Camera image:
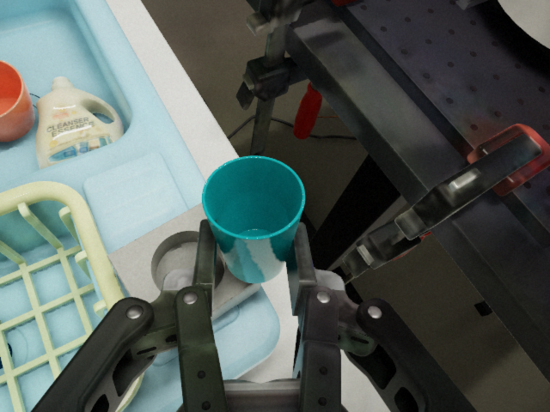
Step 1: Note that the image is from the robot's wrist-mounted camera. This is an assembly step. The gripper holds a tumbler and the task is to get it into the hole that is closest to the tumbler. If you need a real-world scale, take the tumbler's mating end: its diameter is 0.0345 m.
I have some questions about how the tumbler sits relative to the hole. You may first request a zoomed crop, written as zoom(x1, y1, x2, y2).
zoom(80, 110, 370, 400)
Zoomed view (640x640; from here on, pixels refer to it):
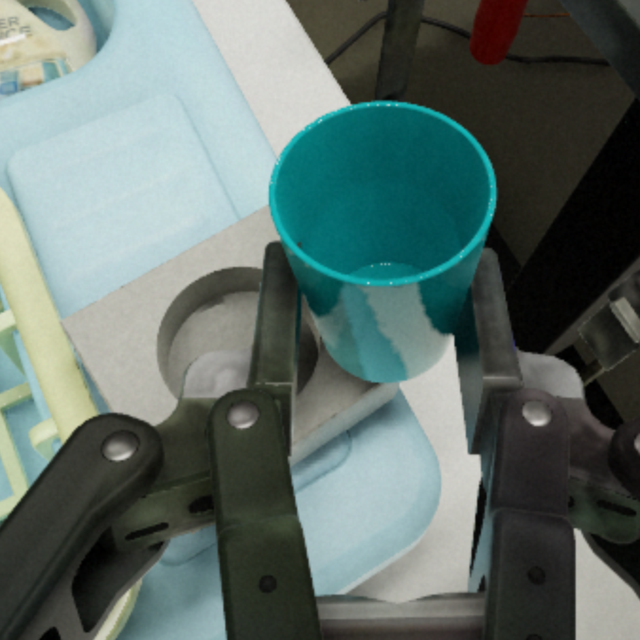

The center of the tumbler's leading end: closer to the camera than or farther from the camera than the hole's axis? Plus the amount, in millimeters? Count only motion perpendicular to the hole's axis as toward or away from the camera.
3.9 mm farther

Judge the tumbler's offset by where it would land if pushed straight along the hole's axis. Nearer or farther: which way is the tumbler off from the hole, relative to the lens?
Farther

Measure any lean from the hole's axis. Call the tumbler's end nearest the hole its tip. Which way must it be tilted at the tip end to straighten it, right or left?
left

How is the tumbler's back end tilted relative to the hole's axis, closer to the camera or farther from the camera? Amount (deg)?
10° farther

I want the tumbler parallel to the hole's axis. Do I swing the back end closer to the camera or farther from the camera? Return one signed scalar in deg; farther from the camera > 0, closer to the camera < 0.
-10

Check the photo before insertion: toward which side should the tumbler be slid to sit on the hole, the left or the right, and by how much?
The left, 33.6 mm

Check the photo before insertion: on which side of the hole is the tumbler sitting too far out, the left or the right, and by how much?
The right, 33.6 mm

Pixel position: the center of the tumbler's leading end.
(387, 321)

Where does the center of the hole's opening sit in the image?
(239, 341)

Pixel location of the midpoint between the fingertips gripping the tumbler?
(378, 270)

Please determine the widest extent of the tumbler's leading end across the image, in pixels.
134

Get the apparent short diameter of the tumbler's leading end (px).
120

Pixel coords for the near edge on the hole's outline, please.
(233, 423)

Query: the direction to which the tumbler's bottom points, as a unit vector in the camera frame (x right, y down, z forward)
[-0.02, 0.56, 0.83]

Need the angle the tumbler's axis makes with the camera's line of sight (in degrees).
27

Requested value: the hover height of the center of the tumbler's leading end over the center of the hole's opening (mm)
5.1

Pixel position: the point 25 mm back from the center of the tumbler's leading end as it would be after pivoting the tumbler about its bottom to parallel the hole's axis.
(398, 285)

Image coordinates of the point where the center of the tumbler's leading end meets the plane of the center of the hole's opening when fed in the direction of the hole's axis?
(386, 328)
